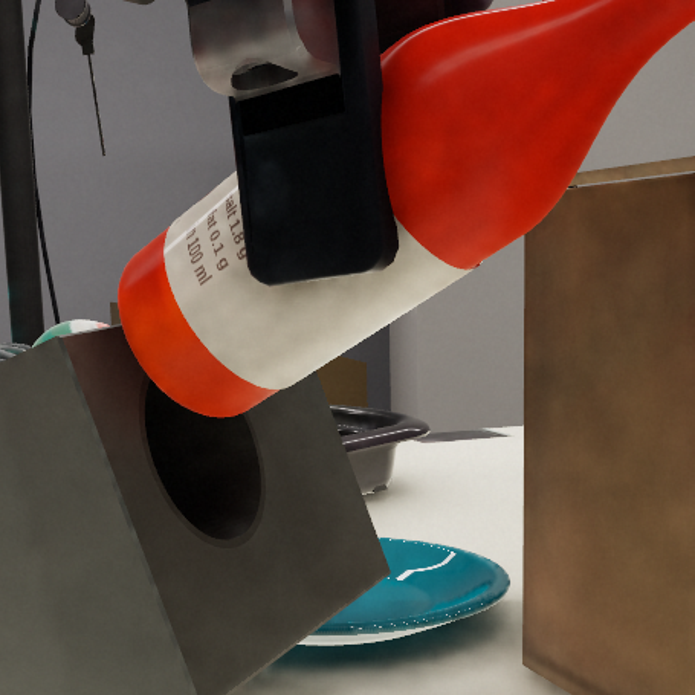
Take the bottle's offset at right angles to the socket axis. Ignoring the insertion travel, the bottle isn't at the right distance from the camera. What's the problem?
It's too close to the camera.

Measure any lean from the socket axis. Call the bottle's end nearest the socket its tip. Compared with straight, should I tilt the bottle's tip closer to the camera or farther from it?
Closer to the camera.

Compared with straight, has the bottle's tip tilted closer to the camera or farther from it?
Farther from the camera.

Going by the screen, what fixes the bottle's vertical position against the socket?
Bring it lower

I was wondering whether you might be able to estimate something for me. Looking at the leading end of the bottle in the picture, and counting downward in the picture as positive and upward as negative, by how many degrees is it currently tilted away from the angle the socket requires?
+10°

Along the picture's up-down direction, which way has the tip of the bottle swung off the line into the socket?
Downward
